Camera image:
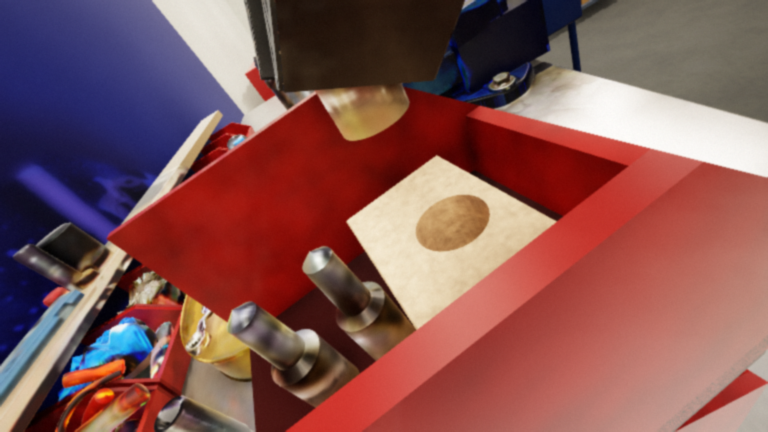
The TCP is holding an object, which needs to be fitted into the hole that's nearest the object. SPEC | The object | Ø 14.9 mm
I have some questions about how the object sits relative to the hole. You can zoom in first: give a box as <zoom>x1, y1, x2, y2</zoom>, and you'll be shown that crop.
<zoom>320, 70, 560, 310</zoom>
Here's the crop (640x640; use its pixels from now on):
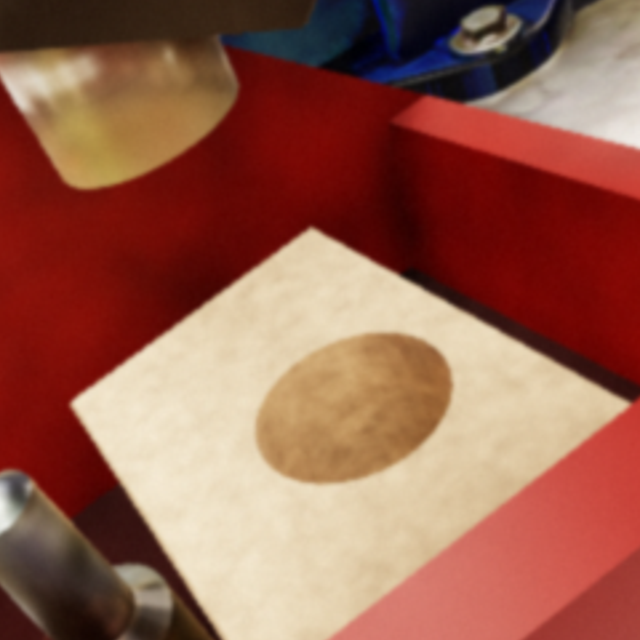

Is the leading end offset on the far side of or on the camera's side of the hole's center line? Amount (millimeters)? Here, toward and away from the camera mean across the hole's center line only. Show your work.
Leading end at (147, 126), hole at (349, 403)
Gap along the axis ≈ 29.7 mm
Pushed straight in, it lands at (293, 394)
Its miss has a component of 33.5 px away from the camera
Scale that way ≈ 7.05 px/mm
Offset = 33.5 / 7.05 = 4.8 mm
Answer: Far side, 4.8 mm

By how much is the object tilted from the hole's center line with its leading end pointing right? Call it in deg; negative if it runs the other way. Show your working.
Leading end at (147, 126)
10 mm back along its center line: (81, 2)
If it were straight, that would be at (79, 3)
The difference has a component of 1.9 px right
At about 14.62 px/mm, that's 1.9 / 14.62 = 0.1 mm
Its top leans asin(0.1 / 10) = 1° that way, so its leading end points left
Answer: -1

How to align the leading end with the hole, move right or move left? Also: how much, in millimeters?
Right, 4.1 mm

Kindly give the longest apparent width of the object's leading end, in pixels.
200 px

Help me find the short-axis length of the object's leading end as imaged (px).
74 px
